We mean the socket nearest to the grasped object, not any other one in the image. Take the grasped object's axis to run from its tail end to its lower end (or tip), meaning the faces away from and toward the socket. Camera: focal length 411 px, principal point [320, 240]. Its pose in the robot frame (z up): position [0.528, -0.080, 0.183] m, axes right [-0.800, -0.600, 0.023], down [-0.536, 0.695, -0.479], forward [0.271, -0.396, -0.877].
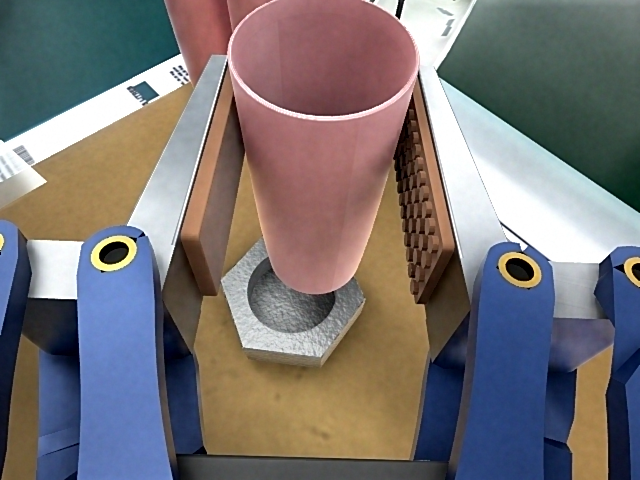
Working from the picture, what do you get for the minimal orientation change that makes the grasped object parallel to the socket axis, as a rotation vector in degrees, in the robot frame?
[0, 1, 0]
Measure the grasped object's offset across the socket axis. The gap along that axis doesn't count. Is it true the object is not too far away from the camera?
No
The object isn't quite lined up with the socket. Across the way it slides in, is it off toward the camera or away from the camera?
away
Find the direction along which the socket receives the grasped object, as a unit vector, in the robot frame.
[0.00, 0.00, -1.00]
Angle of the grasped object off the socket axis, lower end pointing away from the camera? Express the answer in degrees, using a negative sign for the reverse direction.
1
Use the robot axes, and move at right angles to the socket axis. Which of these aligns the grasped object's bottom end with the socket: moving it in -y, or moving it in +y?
+y
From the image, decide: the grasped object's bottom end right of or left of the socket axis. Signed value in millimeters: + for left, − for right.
-9.8
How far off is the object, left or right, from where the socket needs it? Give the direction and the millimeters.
9.8 mm right
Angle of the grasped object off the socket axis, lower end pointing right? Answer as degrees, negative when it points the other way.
0
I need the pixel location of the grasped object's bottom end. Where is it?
[314, 252]
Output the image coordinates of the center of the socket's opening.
[292, 289]
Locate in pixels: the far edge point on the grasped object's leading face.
[313, 213]
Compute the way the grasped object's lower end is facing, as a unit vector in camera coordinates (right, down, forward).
[-0.03, 0.47, 0.88]
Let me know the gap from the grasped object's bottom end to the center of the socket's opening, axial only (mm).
17.0
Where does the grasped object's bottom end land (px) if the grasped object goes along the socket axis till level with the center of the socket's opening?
[314, 270]
